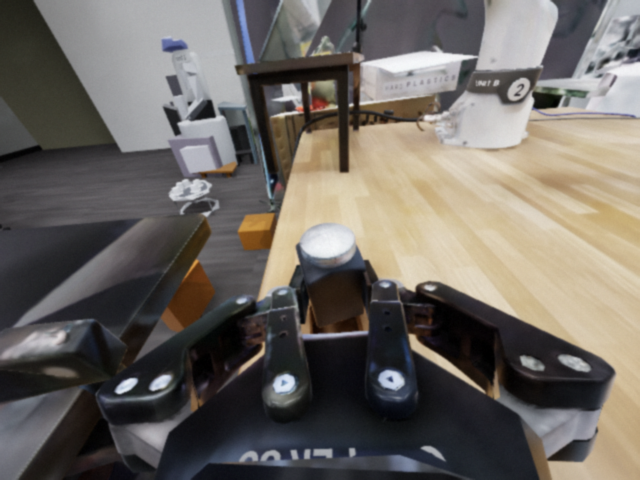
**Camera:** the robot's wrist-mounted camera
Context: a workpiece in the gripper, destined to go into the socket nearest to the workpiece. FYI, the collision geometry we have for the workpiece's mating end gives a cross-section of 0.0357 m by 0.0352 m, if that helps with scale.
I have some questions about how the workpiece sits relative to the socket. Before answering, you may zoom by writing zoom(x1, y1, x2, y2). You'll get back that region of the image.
zoom(210, 150, 450, 390)
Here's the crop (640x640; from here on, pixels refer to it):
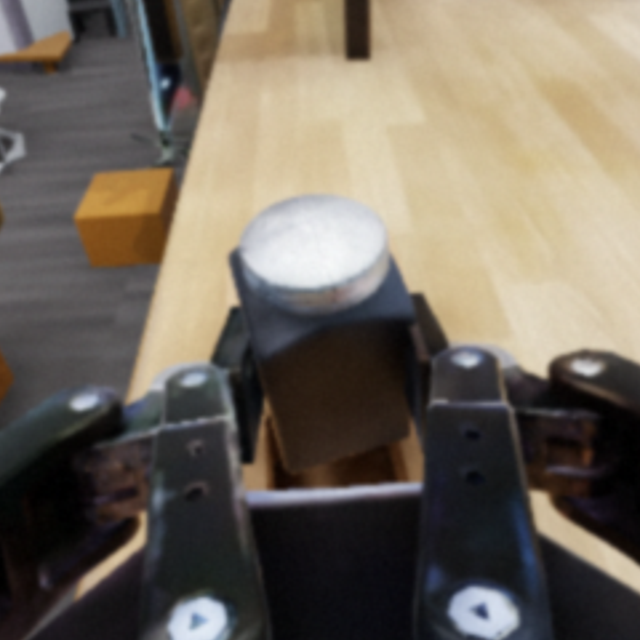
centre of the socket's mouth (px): (334, 464)
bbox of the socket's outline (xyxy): [263, 401, 419, 539]
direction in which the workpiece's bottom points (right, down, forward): [0.09, 0.71, 0.70]
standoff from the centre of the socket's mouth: 4 mm
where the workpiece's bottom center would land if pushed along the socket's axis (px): (331, 409)

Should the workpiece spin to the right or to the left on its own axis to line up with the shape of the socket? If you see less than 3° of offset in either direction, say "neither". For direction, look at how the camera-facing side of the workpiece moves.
left

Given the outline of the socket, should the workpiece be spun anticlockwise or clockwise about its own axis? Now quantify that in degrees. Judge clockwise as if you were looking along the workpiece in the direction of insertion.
11.0° clockwise

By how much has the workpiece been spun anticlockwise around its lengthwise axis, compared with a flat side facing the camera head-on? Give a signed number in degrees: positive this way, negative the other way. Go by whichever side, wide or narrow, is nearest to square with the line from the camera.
13.5

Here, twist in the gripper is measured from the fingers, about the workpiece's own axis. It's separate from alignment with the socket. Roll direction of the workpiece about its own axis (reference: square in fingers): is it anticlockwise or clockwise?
anticlockwise

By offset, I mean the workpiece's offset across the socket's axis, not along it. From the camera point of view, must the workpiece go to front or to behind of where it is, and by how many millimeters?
To front, 18 mm

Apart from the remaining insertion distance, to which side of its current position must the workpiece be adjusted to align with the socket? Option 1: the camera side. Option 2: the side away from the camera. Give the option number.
1

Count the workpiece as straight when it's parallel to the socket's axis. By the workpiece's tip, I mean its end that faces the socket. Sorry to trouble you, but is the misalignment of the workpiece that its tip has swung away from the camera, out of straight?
Yes

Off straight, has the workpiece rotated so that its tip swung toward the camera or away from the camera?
Away from the camera
